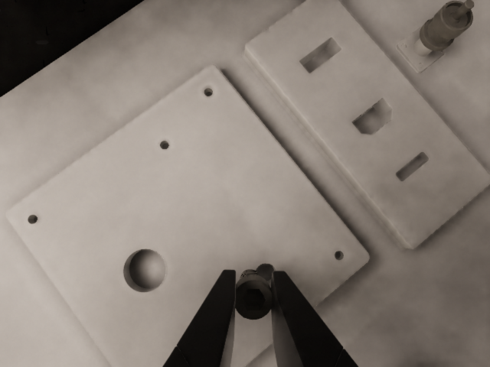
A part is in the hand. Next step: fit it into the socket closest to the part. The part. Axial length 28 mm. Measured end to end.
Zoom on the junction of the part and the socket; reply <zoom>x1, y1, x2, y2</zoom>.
<zoom>210, 230, 310, 330</zoom>
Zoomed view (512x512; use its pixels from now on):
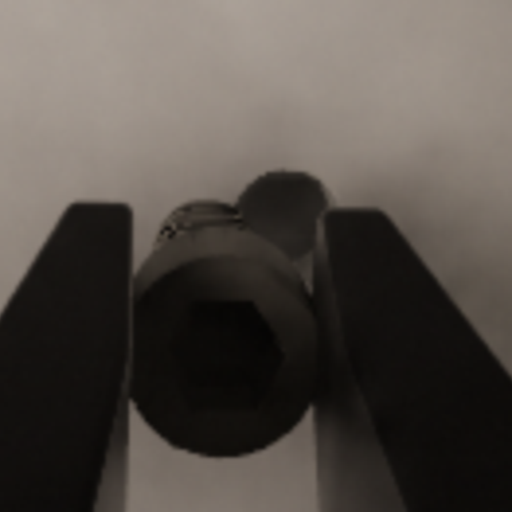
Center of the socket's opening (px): (287, 226)
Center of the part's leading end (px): (204, 249)
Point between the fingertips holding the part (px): (201, 265)
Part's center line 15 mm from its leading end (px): (213, 300)
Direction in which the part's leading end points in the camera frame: [-0.03, 0.05, 1.00]
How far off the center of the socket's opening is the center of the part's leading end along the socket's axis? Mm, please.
Unclear when looking along the axis: probably 0 to 10 mm. A look from the side would help.
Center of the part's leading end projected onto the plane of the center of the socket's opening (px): (202, 243)
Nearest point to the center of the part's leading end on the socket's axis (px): (290, 232)
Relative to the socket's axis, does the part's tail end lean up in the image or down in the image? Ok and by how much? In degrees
4° down
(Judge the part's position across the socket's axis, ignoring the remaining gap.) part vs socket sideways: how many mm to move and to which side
7 mm, right
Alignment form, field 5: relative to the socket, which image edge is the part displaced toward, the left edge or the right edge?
Left edge
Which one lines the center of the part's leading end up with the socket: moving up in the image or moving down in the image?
Up
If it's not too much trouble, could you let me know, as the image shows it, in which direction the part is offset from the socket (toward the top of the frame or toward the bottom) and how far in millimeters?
Toward the bottom of the frame, 1 mm
